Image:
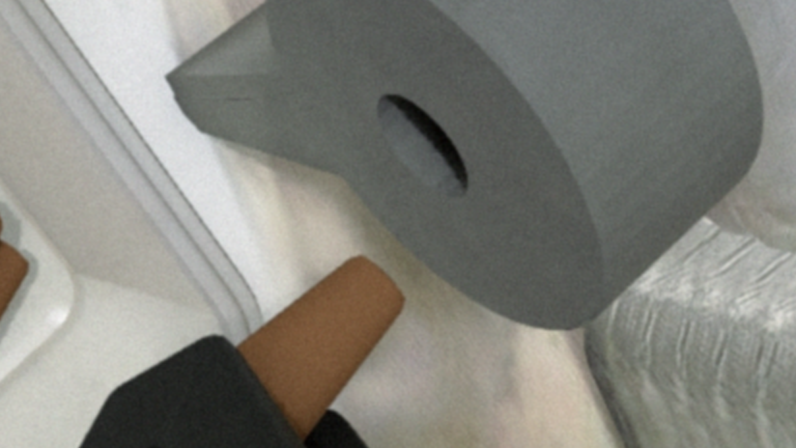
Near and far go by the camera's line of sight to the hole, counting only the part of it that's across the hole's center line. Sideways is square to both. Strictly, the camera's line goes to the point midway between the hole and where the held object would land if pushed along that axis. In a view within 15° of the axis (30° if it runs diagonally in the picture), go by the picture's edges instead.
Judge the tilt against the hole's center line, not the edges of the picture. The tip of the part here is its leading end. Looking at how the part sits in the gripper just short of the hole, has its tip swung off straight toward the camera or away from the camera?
Its tip has swung 12° toward the camera.
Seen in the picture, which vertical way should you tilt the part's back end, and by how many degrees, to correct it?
Up, 5°
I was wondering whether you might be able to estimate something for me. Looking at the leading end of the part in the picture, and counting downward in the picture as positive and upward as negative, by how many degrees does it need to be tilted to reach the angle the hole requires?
+5°
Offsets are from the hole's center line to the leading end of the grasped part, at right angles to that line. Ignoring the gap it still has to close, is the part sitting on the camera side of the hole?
Yes
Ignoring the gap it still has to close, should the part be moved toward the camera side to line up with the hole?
No
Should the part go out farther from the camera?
Yes
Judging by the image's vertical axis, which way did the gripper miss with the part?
Down
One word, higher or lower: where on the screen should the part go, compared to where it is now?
higher
